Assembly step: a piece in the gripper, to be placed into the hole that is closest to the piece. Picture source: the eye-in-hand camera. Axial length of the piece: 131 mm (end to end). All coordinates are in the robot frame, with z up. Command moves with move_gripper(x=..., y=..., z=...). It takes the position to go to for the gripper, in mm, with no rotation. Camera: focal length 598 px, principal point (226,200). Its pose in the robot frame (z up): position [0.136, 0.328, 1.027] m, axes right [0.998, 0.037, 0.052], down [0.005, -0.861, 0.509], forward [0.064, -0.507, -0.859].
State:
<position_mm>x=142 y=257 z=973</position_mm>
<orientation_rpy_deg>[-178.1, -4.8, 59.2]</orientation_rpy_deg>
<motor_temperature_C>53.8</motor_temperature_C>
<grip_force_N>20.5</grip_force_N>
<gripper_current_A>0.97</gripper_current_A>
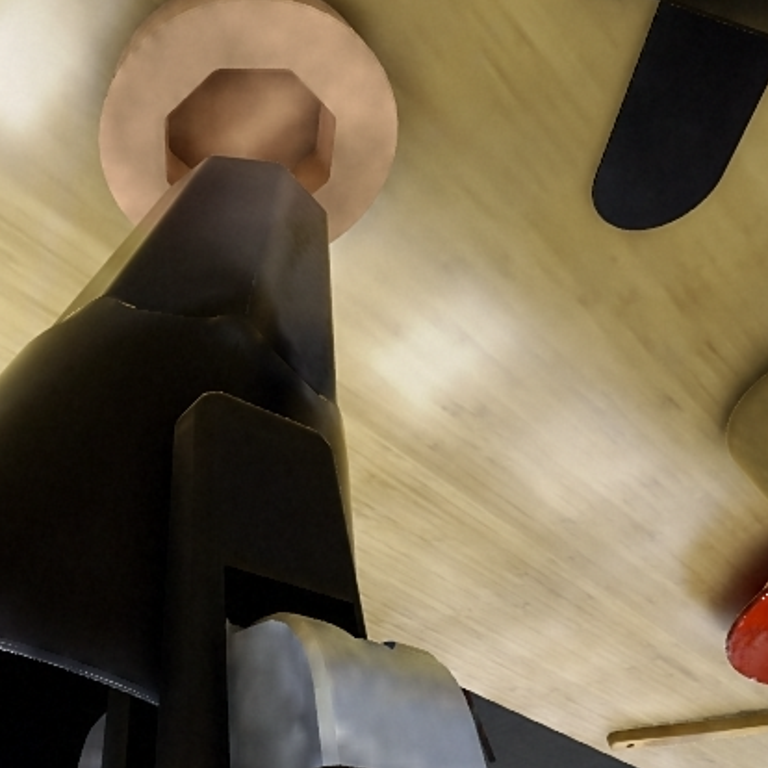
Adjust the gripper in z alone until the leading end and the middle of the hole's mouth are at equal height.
move_gripper(x=142, y=257, z=950)
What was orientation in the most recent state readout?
[-178.1, -4.8, 59.2]
